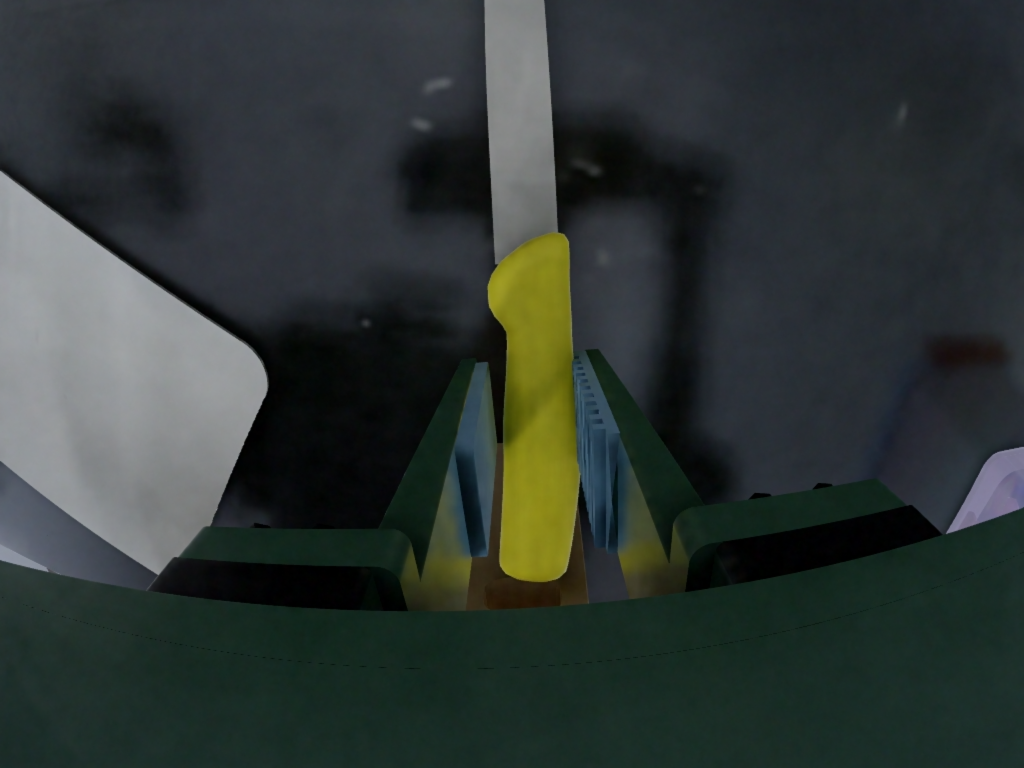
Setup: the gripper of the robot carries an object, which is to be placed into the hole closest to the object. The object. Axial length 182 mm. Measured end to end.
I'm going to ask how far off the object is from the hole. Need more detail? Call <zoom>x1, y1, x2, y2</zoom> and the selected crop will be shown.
<zoom>340, 290, 740, 690</zoom>
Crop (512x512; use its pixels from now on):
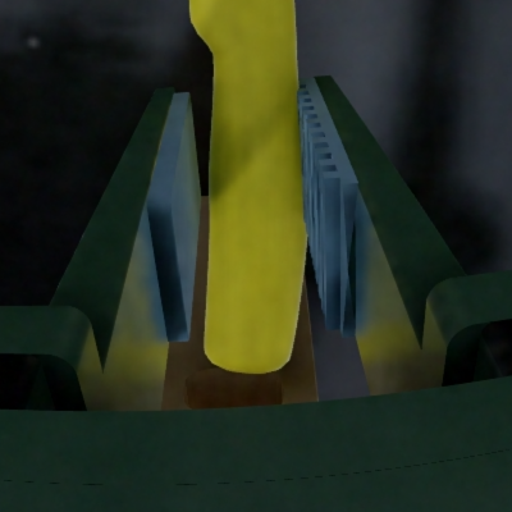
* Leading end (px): (251, 367)
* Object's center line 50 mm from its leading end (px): (253, 165)
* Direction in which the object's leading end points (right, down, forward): [0.01, 0.94, 0.34]
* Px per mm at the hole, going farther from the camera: 3.4
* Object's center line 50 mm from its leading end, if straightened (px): (247, 194)
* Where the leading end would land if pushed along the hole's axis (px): (251, 389)
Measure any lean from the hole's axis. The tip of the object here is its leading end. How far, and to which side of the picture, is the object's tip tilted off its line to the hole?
2° to the left
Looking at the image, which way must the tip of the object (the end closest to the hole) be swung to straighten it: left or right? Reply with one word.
right
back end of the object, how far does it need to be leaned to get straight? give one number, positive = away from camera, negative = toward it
-12°
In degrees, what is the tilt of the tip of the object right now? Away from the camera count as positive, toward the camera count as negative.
-12°
